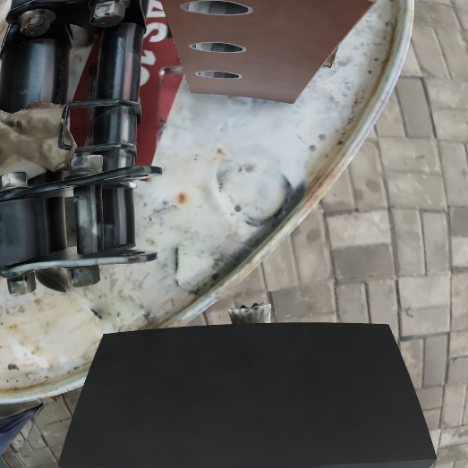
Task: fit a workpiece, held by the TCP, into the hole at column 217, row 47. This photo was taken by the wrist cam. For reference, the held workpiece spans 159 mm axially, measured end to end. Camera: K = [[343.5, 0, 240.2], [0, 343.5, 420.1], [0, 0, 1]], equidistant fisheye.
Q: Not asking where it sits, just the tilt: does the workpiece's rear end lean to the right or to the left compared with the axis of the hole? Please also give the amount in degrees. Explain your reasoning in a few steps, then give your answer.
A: Leading end at (249, 304)
10 mm back along its center line: (250, 328)
If it were straight, that would be at (246, 329)
The difference has a component of 4.4 px to the right
At about 2.57 px/mm, that's 4.4 / 2.57 = 1.7 mm
Its rear end leans asin(1.7 / 10) = 10° that way, so its leading end points to the left
Answer: 10 degrees right
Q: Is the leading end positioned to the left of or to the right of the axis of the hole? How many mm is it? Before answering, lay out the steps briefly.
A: Leading end at (249, 304), hole at (217, 47)
Gap along the axis ≈ 103.7 mm
Pushed straight in, it lands at (284, 44)
Its miss has a component of 66.1 px to the right
Scale that way ≈ 2.84 px/mm
Offset = 66.1 / 2.84 = 23.3 mm
Answer: 23.3 mm right
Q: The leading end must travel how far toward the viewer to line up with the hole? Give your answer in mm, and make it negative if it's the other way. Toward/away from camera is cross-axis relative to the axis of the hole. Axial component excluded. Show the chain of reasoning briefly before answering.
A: Leading end at (249, 304), hole at (217, 47)
Gap along the axis ≈ 103.7 mm
Pushed straight in, it lands at (284, 44)
Its miss has a component of 10.2 px toward the viewer
Scale that way ≈ 1.09 px/mm
Offset = 10.2 / 1.09 = 9.4 mm
Answer: -9.4
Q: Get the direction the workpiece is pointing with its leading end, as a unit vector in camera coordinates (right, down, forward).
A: [-0.06, -0.80, -0.60]
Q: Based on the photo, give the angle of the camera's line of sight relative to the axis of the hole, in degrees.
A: 63
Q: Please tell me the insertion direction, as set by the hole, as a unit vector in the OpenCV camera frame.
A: [0.11, -0.82, -0.56]
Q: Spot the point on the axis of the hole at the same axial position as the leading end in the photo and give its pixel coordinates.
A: (190, 293)
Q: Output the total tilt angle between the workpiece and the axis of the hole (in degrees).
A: 10
